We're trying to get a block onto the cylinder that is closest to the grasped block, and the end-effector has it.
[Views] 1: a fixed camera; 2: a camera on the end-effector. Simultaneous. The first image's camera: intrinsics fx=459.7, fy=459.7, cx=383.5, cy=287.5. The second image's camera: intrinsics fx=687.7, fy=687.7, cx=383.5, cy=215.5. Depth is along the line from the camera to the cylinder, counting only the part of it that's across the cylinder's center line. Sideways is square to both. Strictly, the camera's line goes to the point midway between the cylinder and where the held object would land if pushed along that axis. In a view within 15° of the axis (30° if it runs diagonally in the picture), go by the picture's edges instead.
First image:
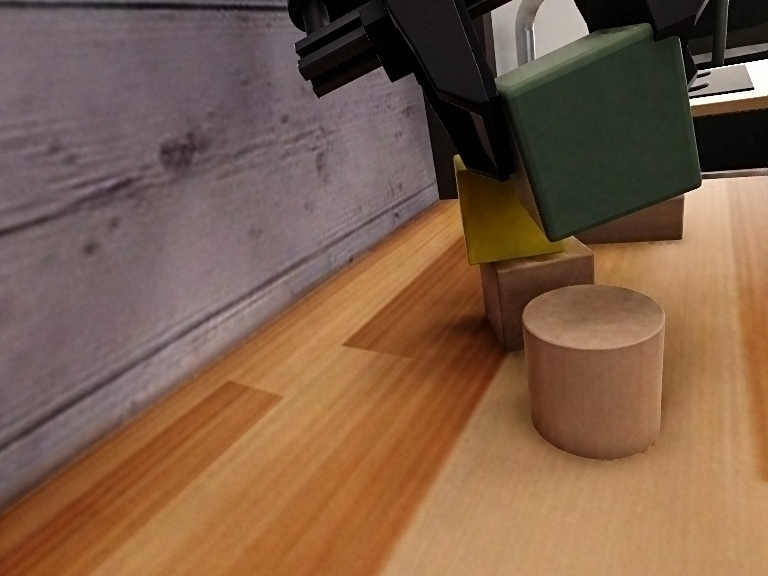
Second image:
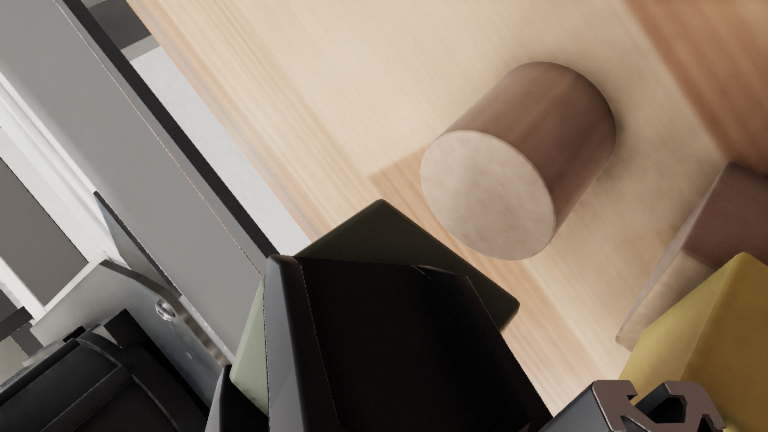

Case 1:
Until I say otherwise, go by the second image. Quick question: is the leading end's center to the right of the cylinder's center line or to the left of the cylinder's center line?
Right
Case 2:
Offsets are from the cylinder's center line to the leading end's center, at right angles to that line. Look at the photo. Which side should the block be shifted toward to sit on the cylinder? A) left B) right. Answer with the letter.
A
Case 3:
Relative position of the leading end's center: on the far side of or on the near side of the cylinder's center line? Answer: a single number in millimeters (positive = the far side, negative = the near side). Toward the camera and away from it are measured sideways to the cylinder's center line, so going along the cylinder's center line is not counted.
2.4
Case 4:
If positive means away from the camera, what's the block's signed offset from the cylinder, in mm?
+2.4 mm
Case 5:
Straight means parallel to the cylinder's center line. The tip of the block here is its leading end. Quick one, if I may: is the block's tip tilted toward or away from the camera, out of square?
Away
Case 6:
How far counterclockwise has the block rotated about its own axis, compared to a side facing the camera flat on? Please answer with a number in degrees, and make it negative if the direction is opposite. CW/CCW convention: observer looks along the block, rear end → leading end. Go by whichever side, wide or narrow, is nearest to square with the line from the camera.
11
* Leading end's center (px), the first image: (596, 196)
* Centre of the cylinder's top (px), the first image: (589, 312)
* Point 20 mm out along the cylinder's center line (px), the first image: (587, 225)
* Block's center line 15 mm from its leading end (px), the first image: (578, 124)
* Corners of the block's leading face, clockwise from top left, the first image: (518, 202), (634, 156), (707, 186), (550, 245)
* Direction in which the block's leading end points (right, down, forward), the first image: [0.41, 0.83, 0.38]
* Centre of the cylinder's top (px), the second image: (483, 199)
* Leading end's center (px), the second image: (418, 302)
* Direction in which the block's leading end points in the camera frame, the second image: [0.54, -0.40, 0.74]
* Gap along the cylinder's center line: 24.7 mm
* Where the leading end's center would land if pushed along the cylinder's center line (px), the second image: (491, 218)
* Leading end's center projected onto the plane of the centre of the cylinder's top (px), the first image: (598, 303)
